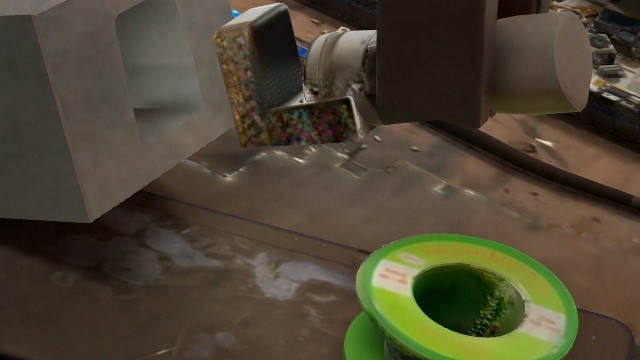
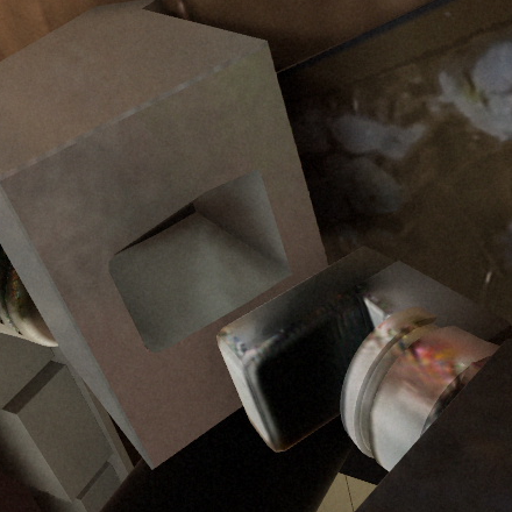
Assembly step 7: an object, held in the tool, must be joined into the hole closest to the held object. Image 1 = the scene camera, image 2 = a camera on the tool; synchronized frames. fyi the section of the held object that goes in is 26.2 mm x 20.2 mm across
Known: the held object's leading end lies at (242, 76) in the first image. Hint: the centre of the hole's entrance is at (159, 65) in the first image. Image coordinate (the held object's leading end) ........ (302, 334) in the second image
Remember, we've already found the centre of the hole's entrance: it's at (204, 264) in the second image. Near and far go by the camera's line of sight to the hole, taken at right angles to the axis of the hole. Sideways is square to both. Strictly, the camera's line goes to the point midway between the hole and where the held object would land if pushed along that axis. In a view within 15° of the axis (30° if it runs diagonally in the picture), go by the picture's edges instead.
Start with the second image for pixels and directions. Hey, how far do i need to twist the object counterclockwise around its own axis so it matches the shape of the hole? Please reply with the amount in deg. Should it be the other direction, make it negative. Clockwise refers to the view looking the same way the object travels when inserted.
2
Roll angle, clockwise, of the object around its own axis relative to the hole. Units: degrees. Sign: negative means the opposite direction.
2
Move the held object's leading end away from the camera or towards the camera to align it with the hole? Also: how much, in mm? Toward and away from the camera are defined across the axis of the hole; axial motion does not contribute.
3.3 mm towards
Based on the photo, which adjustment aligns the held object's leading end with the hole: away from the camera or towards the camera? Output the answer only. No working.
towards
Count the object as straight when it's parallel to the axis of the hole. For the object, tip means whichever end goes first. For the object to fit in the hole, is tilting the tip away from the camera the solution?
No
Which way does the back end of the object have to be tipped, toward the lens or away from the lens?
Away from the lens
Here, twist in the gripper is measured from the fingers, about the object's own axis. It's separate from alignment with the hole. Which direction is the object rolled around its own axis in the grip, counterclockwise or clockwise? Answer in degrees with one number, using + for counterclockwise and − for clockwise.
-1
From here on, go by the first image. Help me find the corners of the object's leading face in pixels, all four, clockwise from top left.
(204, 32), (248, 7), (277, 118), (235, 148)
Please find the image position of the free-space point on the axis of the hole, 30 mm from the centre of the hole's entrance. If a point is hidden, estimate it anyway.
(268, 63)
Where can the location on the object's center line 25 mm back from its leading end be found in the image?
(343, 66)
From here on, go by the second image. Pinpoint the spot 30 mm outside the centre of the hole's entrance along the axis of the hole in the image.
(310, 343)
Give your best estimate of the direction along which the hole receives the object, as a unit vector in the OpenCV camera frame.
[-0.56, -0.35, 0.75]
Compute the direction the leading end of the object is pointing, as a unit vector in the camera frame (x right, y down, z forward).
[-0.50, -0.30, 0.81]
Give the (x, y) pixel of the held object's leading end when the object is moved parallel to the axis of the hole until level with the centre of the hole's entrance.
(218, 271)
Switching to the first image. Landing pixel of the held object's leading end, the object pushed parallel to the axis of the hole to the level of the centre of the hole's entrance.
(153, 77)
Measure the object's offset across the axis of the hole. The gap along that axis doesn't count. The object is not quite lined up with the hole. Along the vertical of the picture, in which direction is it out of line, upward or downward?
Downward
